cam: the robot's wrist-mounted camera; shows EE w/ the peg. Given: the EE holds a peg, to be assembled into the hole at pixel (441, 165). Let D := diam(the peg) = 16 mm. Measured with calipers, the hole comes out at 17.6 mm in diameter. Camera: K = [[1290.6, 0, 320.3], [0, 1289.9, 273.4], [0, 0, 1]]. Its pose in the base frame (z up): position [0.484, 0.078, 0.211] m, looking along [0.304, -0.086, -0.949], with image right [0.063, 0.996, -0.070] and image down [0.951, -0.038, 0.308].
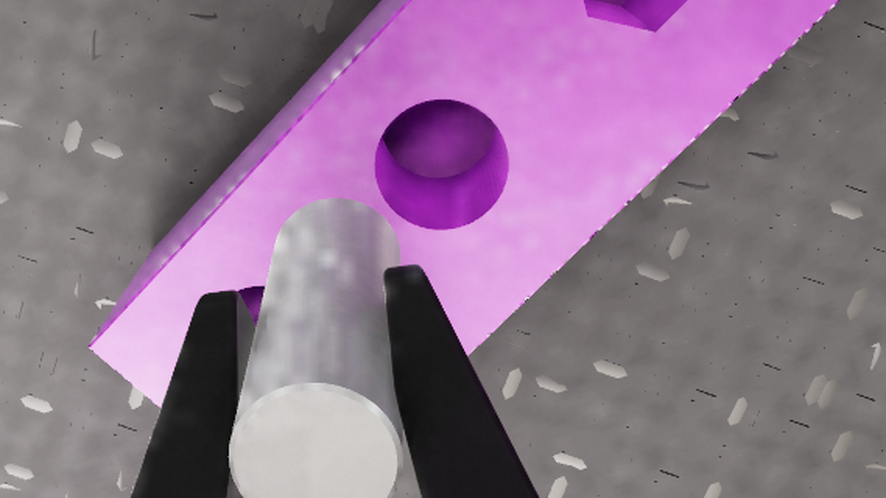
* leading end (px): x=337, y=256
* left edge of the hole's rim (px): x=374, y=164
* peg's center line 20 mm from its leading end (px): x=330, y=324
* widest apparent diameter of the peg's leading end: 127 px
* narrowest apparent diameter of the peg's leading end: 116 px
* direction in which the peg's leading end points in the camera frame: [0.05, -0.40, 0.92]
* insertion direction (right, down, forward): [0.07, -0.31, 0.95]
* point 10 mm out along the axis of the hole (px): x=442, y=184
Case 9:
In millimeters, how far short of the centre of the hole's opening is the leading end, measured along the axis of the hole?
Can't tell exactly when looking along the axis: probably 1 to 19 mm. A side view would help.
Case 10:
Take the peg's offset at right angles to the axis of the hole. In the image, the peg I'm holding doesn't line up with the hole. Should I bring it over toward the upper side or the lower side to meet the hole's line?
upper
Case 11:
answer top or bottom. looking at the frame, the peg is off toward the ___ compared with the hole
bottom
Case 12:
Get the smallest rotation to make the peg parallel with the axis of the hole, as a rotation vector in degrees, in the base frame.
[1, -6, 0]
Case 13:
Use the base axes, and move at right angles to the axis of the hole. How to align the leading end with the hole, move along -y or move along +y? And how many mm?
13.6 mm +y
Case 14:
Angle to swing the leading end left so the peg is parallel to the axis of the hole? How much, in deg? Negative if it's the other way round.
-1
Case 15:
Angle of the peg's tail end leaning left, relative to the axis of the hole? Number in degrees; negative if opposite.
-1
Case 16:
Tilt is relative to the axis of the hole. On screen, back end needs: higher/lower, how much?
Higher, 6°
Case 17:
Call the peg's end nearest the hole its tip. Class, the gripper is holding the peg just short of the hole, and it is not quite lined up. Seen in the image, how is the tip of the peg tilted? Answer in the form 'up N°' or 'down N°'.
up 6°
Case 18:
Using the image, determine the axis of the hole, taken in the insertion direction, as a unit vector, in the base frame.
[0.00, 0.00, -1.00]
